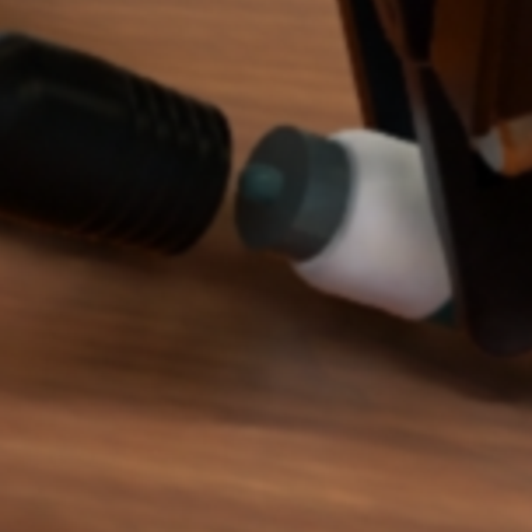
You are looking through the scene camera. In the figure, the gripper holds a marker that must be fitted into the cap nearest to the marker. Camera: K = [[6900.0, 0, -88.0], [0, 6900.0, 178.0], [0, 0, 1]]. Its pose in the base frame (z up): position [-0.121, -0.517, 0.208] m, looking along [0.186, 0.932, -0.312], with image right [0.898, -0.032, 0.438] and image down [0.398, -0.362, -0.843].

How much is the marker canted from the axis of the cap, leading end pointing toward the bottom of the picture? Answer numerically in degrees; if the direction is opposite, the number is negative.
1

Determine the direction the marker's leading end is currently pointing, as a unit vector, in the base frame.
[-0.95, -0.33, -0.01]

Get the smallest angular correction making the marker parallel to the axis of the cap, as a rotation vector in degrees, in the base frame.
[0, 1, 0]

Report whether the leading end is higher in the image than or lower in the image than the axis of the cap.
Higher

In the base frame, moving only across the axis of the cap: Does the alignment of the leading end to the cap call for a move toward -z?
Yes

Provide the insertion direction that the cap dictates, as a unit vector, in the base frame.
[-0.95, -0.32, 0.00]

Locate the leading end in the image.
x=240, y=178

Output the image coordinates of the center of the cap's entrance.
x=187, y=180

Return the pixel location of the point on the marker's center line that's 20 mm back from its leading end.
x=406, y=229

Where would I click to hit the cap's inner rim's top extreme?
x=209, y=110

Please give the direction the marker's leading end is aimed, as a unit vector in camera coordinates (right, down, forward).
[-0.84, -0.25, -0.48]

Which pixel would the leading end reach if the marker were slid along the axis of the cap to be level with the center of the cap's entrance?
x=194, y=163
